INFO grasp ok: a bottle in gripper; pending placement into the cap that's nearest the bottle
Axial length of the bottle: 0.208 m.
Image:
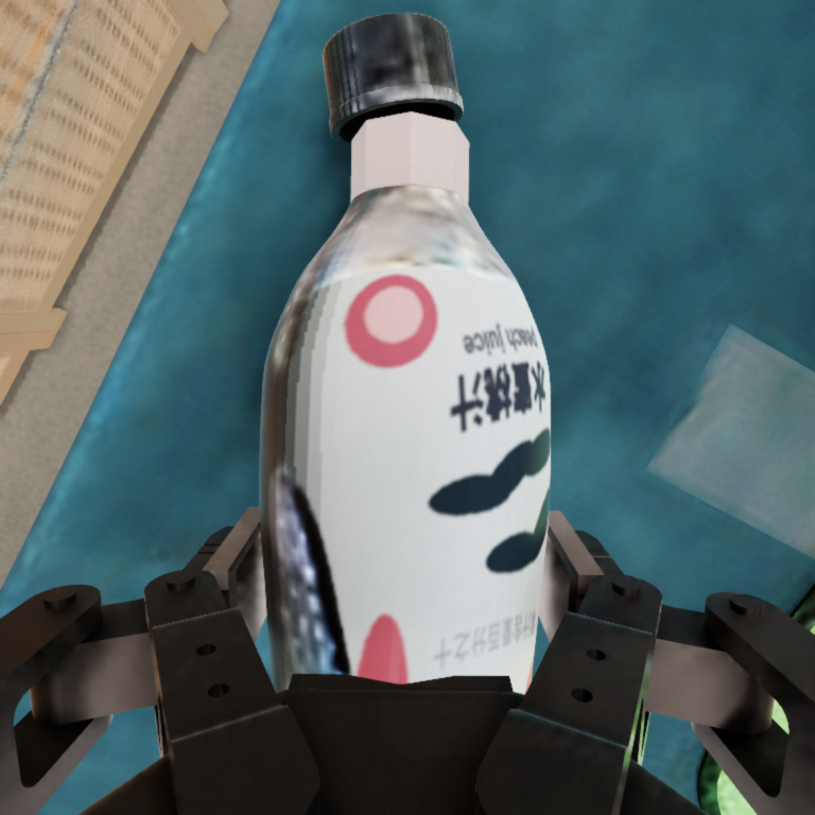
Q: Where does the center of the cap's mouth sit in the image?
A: (397, 125)
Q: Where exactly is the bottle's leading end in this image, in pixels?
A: (410, 141)
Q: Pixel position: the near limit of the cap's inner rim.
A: (393, 104)
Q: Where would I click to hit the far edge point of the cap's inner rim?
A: (400, 142)
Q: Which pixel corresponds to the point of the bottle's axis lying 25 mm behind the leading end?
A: (409, 245)
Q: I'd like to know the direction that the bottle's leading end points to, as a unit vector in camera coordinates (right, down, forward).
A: [0.01, -1.00, 0.00]
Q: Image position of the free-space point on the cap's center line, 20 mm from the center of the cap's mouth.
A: (409, 207)
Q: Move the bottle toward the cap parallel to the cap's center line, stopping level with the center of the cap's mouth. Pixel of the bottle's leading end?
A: (406, 114)
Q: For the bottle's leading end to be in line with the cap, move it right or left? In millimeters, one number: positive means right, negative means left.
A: -2.6
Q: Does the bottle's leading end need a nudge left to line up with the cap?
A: Yes
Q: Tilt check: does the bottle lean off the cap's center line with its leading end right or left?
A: Right
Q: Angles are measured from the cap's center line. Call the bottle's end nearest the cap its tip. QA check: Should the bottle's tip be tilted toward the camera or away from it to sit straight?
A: The tip should be tilted 8.8° toward the camera.
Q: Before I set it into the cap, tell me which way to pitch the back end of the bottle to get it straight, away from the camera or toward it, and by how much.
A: Away from the camera by 8.8°
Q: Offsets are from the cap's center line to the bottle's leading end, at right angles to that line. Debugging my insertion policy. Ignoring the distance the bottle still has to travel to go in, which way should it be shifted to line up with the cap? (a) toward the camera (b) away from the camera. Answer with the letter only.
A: b
